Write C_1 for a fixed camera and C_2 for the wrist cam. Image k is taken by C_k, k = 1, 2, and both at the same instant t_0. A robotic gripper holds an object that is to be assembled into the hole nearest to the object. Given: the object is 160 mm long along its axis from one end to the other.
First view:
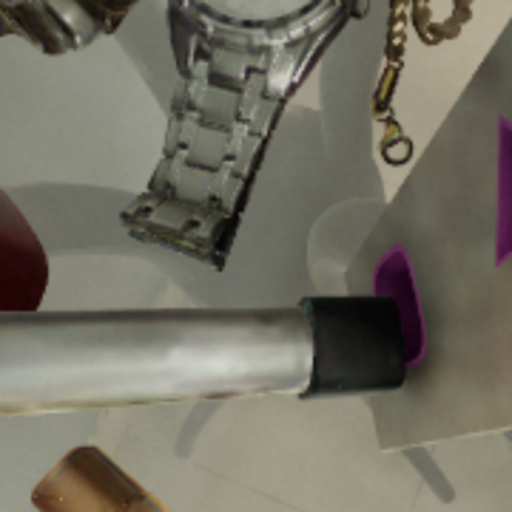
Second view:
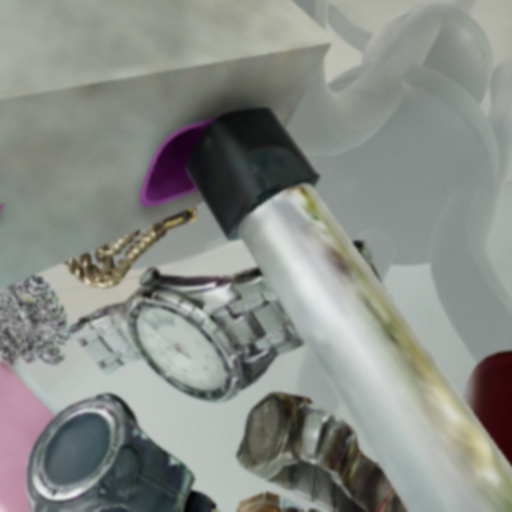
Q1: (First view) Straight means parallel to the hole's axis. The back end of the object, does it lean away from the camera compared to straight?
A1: No
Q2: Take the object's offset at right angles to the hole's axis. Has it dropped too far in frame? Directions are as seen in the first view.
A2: Yes
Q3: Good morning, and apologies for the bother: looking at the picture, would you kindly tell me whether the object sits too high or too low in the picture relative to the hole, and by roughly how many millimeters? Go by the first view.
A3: Too low, by 5.2 mm
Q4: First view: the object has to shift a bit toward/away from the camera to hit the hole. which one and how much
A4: toward, 3.9 mm
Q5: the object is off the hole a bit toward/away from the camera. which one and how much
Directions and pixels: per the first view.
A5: away, 3.9 mm
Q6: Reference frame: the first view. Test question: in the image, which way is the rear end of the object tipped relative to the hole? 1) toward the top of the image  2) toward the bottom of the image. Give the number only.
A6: 1
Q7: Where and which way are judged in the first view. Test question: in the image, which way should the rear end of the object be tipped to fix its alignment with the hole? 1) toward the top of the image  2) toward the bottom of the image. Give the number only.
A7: 2
